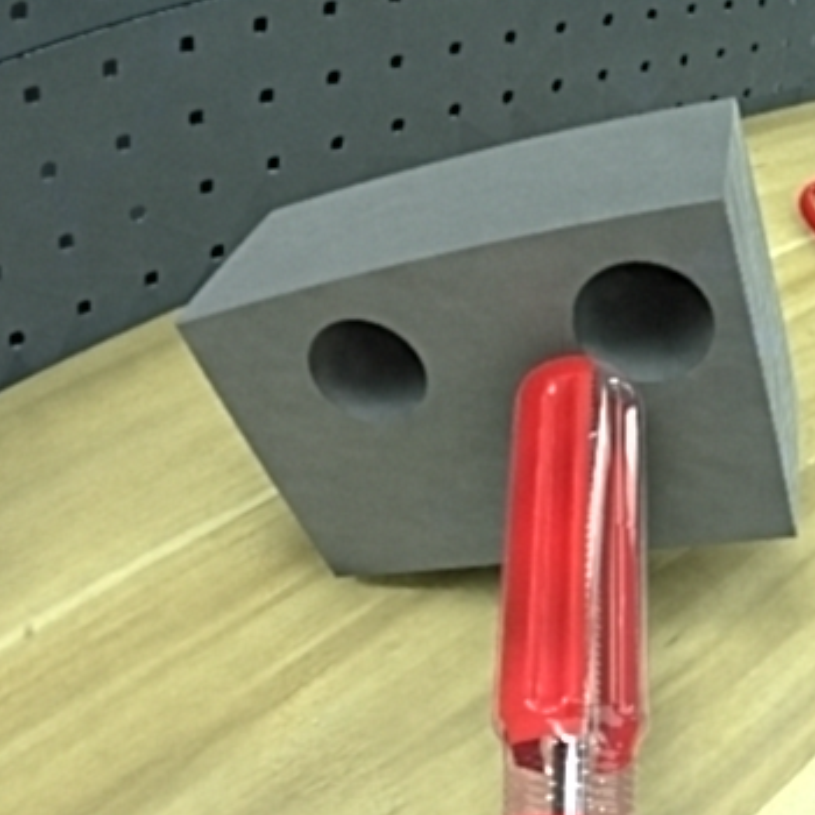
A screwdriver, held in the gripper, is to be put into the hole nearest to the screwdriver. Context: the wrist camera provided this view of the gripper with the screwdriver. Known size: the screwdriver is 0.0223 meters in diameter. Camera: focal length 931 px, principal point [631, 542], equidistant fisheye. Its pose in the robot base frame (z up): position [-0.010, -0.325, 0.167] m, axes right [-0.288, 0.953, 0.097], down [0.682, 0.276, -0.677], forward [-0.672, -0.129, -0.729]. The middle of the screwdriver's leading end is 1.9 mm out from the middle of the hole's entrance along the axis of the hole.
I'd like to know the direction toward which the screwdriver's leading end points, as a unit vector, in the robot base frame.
[-0.93, -0.31, 0.21]
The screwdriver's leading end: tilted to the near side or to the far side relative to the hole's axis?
Near side
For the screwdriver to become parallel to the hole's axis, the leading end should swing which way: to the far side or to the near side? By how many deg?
Far side, 11.3°
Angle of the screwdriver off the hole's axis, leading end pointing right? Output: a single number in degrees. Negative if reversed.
-10.6
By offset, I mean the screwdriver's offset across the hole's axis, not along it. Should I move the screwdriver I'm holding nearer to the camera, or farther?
I should move it nearer.
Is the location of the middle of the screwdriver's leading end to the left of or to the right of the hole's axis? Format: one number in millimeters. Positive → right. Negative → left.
-7.6
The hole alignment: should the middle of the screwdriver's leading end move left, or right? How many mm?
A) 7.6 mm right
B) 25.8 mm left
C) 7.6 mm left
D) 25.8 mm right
A
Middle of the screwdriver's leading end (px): [579, 385]
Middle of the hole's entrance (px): [642, 324]
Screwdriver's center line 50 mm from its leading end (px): [572, 652]
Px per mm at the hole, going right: 6.1
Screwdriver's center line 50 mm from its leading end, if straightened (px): [516, 606]
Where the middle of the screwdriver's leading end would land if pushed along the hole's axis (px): [581, 379]
